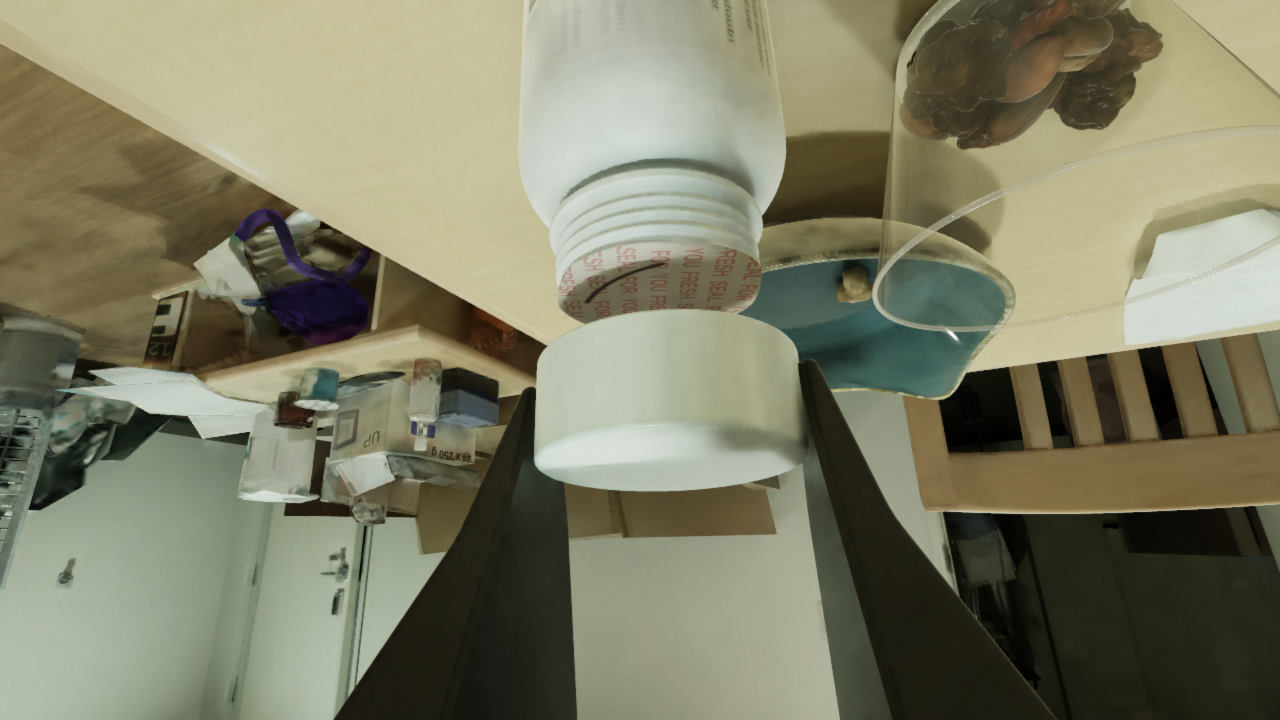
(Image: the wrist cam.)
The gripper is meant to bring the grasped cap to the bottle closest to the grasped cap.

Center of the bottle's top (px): (660, 297)
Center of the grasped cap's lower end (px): (666, 369)
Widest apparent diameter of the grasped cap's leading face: 260 px
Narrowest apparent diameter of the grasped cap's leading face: 101 px
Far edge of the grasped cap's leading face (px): (668, 410)
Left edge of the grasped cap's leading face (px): (540, 375)
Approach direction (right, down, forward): [-0.04, -0.95, 0.32]
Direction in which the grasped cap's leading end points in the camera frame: [-0.03, -0.92, 0.40]
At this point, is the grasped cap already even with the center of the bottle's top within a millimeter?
No
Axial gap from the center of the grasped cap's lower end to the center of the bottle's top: 13.0 mm
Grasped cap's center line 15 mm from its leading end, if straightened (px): (671, 455)
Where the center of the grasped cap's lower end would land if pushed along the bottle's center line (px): (662, 301)
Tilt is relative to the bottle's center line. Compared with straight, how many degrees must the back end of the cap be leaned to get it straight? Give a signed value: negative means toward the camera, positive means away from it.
+4.7°
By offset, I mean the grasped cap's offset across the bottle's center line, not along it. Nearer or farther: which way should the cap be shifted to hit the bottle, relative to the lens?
Nearer
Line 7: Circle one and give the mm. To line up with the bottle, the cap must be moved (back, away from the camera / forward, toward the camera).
Forward, toward the camera, 1.7 mm
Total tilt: 4.7°
